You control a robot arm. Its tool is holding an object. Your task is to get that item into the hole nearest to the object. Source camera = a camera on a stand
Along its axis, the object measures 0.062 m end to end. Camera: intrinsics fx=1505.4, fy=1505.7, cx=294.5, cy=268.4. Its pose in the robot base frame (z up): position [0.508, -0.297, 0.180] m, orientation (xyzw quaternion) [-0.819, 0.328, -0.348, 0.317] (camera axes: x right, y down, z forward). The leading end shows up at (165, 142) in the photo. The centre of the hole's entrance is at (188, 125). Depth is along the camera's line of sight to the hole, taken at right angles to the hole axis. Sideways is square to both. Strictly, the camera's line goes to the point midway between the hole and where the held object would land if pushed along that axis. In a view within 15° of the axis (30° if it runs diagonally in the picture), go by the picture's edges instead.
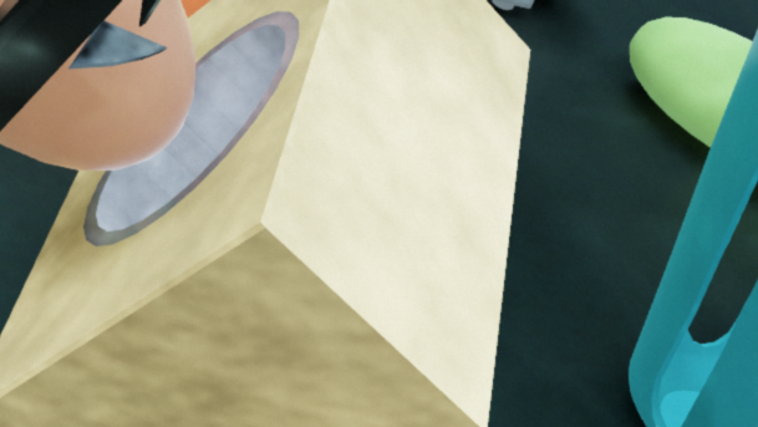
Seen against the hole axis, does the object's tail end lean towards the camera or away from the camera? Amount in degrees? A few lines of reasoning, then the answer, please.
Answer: Leading end at (165, 142)
10 mm back along its center line: (121, 95)
If it were straight, that would be at (118, 98)
The difference has a component of 0.3 px towards the camera
At about 1.57 px/mm, that's 0.3 / 1.57 = 0.2 mm
Its tail end leans asin(0.2 / 10) = 1° that way, so its leading end points away from the camera
Final answer: Towards, 1 degree

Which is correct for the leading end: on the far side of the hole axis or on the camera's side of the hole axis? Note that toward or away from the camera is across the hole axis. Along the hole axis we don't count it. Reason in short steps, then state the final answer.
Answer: Leading end at (165, 142), hole at (188, 125)
Gap along the axis ≈ 2.8 mm
Pushed straight in, it lands at (179, 154)
Its miss has a component of 12.4 px towards the camera
Scale that way ≈ 1.81 px/mm
Offset = 12.4 / 1.81 = 6.9 mm
Final answer: Camera's side

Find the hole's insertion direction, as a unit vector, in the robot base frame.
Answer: [0.47, -0.77, -0.44]

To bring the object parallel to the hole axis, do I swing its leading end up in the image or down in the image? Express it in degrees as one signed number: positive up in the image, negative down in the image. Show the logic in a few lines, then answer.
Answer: Leading end at (165, 142)
10 mm back along its center line: (121, 95)
If it were straight, that would be at (118, 98)
The difference has a component of 3.6 px up in the image
At about 6.7 px/mm, that's 3.6 / 6.7 = 0.5 mm
Its tail end leans asin(0.5 / 10) = 3° that way, so its leading end points down in the image
Final answer: +3

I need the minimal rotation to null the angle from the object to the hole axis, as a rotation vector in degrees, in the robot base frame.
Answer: [-3, -2, 0]

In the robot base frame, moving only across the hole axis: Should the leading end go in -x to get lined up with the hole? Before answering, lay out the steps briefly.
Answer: Move down in the image ≈ -4.3 mm, along [-0.59, 0.09, -0.80]
Move away from the camera ≈ 6.8 mm, along [0.66, 0.63, -0.41]
x: -4.3 × -0.59 + 6.8 × 0.66 = 7.0 mm
Final answer: No
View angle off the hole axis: 74 degrees
